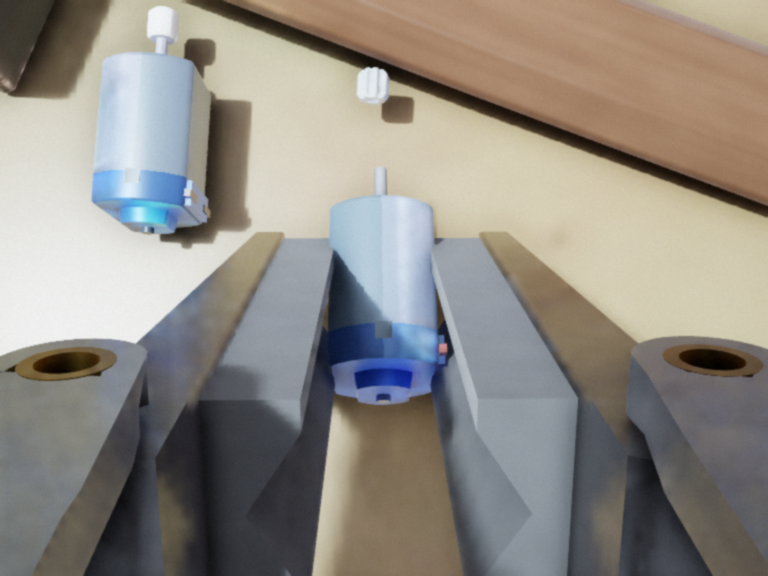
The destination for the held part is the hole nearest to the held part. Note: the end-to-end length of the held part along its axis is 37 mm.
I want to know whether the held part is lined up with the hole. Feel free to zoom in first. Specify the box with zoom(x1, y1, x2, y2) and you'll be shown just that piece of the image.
zoom(160, 0, 600, 440)
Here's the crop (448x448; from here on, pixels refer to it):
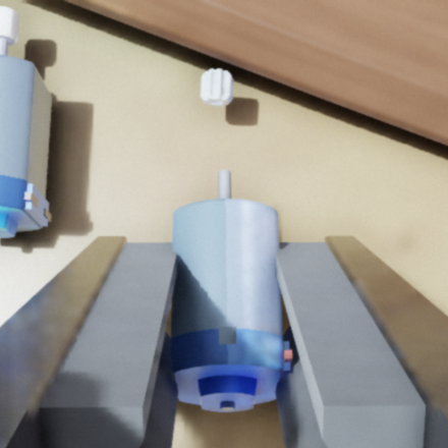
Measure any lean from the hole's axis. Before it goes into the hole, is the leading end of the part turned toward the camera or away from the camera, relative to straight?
away
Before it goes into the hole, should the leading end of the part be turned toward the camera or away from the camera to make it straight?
toward
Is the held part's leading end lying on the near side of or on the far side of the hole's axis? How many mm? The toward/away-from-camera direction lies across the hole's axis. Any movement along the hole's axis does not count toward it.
Near side, 9 mm
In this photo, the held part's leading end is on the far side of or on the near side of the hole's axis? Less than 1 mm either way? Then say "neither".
Near side
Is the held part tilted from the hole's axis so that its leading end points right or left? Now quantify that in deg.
Left, 3 degrees
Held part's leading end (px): (224, 171)
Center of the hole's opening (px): (216, 102)
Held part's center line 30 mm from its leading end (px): (227, 361)
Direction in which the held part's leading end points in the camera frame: [-0.01, -0.92, 0.40]
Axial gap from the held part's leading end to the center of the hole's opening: 14 mm
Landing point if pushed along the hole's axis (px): (229, 82)
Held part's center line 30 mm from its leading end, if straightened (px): (213, 371)
